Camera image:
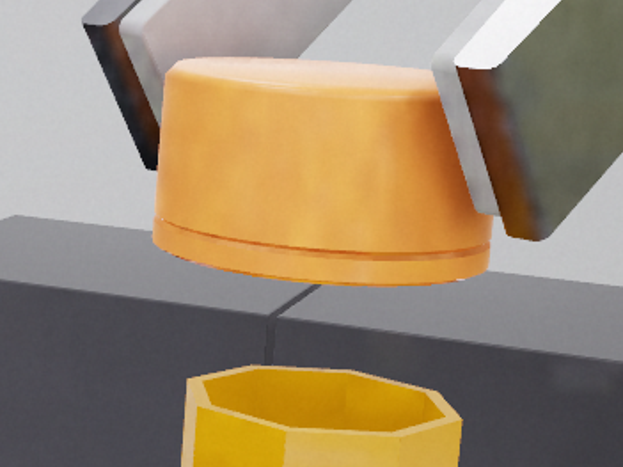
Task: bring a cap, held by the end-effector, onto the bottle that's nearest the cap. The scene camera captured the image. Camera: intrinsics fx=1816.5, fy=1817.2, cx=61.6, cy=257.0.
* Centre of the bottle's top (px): [320, 398]
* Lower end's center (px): [318, 254]
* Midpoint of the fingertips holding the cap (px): [300, 119]
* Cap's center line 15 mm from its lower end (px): [331, 100]
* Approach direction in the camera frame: [-0.06, 0.98, 0.18]
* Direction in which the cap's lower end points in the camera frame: [-0.06, 0.98, 0.18]
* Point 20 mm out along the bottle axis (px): [338, 194]
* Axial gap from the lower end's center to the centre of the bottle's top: 13.6 mm
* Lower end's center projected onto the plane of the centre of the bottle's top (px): [306, 390]
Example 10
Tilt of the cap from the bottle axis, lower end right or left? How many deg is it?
0°
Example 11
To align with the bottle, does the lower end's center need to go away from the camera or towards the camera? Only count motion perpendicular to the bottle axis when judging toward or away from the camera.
Towards
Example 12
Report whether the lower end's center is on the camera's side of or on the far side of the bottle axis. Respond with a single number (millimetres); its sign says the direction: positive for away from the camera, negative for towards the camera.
2.8
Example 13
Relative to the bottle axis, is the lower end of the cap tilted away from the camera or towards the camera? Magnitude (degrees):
0°
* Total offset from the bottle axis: 3.2 mm
